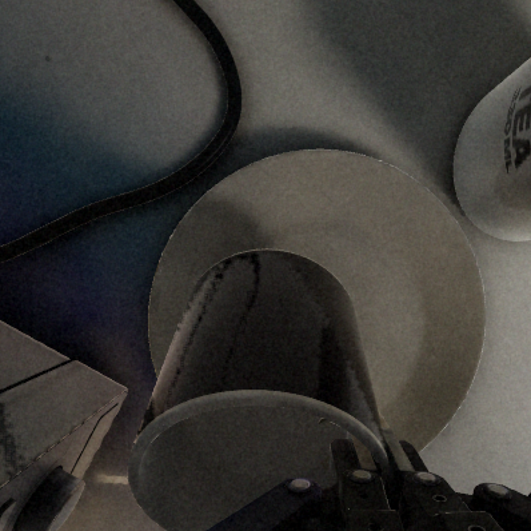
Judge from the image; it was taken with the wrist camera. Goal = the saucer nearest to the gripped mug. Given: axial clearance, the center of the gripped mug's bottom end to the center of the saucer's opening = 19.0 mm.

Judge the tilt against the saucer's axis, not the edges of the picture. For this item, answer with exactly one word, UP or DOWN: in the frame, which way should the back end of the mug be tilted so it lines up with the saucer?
UP
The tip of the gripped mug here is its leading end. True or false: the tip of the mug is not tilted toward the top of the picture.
False
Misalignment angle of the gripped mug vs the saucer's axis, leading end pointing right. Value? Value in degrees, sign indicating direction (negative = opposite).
1
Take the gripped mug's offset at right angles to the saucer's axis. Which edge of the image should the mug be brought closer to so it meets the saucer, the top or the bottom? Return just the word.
bottom
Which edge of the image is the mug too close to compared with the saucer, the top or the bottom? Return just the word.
top
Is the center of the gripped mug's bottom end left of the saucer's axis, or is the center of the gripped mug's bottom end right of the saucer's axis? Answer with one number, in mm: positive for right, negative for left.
-25
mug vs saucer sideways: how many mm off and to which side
25 mm, left
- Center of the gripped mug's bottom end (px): [271, 328]
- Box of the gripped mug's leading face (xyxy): [186, 248, 355, 391]
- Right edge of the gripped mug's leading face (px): [355, 329]
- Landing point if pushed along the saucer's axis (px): [272, 323]
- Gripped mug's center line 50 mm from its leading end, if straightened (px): [268, 346]
